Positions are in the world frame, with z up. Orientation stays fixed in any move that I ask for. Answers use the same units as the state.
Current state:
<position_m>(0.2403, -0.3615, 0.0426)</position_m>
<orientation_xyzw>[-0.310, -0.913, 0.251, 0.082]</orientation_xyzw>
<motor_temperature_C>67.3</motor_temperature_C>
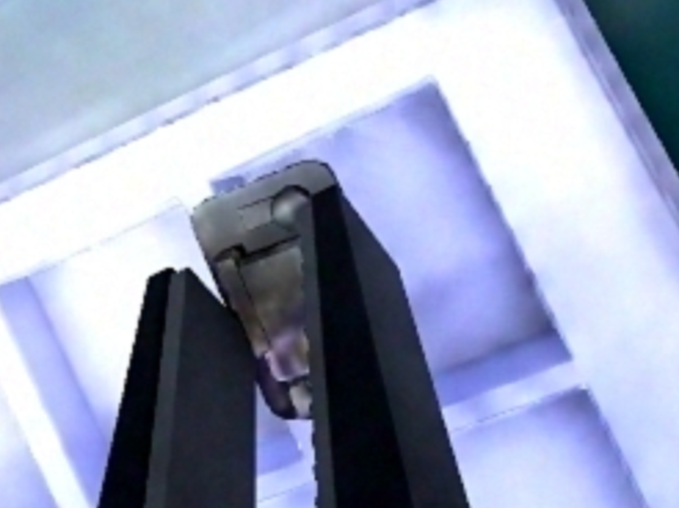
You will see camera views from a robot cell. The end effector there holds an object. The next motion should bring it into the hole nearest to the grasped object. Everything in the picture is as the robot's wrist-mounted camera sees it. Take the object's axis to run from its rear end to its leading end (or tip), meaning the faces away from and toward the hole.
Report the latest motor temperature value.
67.3 C
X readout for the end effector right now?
0.2403 m
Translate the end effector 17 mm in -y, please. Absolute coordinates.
(0.2403, -0.3785, 0.0426)
